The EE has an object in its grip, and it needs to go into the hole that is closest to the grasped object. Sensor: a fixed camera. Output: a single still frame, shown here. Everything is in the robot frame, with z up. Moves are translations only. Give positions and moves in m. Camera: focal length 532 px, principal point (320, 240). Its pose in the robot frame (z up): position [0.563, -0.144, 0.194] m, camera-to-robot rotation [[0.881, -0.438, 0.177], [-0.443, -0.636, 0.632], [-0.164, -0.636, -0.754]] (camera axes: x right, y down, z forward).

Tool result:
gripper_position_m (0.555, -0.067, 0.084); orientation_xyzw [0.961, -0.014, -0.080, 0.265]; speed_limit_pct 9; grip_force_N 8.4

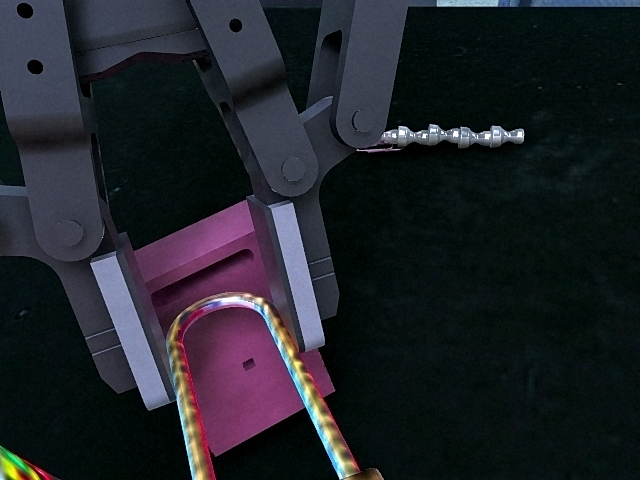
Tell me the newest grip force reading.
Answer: 8.4 N
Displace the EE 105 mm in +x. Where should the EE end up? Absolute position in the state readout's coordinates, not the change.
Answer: (0.660, -0.067, 0.084)
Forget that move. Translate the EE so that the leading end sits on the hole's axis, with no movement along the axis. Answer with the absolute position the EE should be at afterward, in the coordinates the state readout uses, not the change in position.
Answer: (0.556, -0.065, 0.089)
